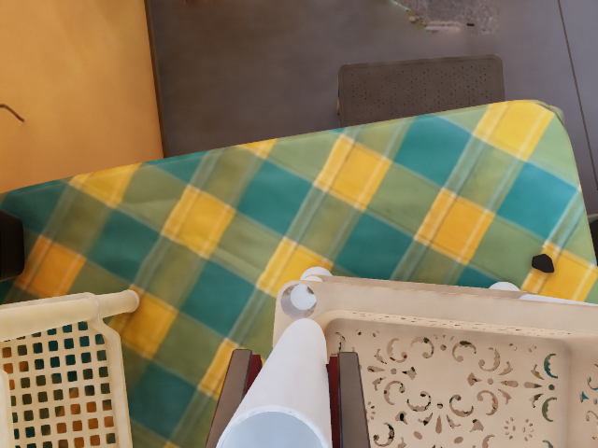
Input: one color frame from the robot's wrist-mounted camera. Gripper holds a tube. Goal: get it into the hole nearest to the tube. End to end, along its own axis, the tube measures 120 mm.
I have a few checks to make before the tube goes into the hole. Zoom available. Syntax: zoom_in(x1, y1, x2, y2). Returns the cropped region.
zoom_in(240, 240, 410, 410)
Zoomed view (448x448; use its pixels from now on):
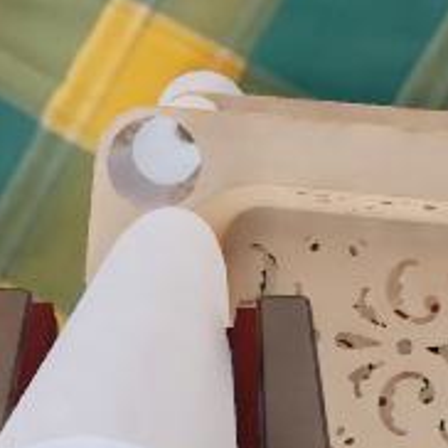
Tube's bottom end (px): (170, 256)
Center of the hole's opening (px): (153, 164)
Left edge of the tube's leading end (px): (121, 256)
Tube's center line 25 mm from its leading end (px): (163, 287)
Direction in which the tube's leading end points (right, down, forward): [0.05, 0.08, 1.00]
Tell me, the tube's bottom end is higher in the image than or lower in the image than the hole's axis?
Lower
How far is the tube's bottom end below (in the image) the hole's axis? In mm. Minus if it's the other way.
12.2
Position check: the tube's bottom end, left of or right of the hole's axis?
Right
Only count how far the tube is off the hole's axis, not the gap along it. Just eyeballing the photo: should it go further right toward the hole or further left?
It should go further left.
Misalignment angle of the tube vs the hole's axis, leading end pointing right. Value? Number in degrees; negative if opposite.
-1
